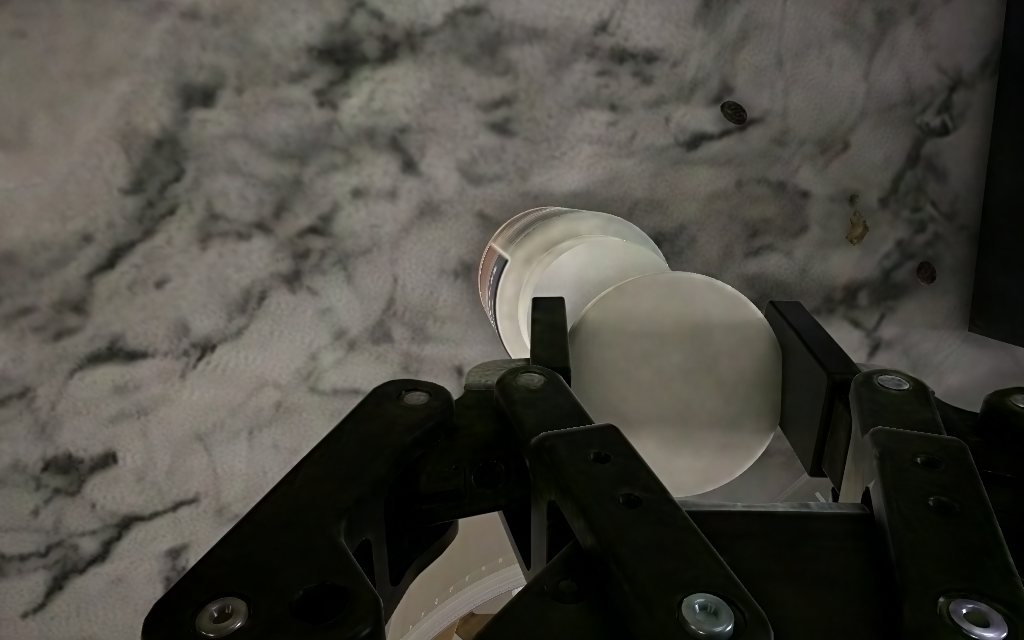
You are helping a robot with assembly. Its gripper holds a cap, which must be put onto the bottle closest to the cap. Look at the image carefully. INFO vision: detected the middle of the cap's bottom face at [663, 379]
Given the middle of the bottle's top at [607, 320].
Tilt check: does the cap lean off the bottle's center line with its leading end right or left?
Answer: Right
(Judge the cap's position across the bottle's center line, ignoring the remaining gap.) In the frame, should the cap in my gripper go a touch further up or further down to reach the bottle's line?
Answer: up
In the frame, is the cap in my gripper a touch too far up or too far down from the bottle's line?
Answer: down
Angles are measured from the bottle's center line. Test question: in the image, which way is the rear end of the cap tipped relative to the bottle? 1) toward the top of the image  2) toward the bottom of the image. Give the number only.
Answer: 1
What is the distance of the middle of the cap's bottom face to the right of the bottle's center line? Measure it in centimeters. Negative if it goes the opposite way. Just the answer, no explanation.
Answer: 0.6
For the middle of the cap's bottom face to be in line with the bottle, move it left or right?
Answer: Left
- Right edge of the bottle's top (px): [686, 318]
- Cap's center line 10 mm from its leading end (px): [672, 385]
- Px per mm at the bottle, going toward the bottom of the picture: 3.9
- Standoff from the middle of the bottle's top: 2.8 cm
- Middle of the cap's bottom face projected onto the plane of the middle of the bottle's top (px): [630, 352]
